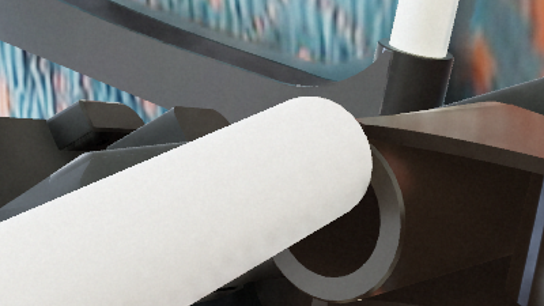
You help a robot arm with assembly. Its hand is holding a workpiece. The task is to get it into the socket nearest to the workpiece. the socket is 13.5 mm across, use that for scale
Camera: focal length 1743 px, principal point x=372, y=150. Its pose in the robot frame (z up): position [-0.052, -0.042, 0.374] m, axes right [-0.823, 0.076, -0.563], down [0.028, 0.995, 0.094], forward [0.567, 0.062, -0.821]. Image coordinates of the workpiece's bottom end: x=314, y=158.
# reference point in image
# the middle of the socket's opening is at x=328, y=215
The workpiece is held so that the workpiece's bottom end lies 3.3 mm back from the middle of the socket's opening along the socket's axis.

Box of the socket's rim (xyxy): [278, 152, 380, 277]

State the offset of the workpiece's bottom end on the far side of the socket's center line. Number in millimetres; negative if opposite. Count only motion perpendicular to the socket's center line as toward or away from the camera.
-2.0

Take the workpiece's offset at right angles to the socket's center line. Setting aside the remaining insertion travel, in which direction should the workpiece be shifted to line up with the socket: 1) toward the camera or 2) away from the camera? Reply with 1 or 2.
2

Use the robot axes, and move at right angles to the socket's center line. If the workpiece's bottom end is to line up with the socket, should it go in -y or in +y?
+y

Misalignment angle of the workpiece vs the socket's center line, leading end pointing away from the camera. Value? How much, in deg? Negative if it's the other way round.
9

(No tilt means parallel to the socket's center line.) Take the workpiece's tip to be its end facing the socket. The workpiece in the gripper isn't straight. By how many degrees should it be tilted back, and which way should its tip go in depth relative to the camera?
9°, tip toward the camera

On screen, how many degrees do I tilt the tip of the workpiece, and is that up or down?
9°, down

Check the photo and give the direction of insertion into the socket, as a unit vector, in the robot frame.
[0.00, 0.00, -1.00]
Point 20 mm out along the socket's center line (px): x=210, y=240
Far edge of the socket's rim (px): x=279, y=223

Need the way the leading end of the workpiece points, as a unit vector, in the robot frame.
[0.17, -0.13, -0.98]
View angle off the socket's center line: 37°
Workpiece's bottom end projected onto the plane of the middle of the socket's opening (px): x=332, y=155

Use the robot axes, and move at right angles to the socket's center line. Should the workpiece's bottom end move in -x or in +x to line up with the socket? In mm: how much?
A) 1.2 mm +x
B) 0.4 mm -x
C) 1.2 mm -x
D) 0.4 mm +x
A

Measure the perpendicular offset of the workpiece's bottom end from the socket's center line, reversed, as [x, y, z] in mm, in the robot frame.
[1.2, 6.5, 0.0]
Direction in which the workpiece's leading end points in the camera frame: [0.40, -0.21, 0.89]

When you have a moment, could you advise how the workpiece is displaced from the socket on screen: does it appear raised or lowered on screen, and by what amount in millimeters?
Raised, 6.3 mm
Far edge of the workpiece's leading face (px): x=260, y=170
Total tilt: 12°
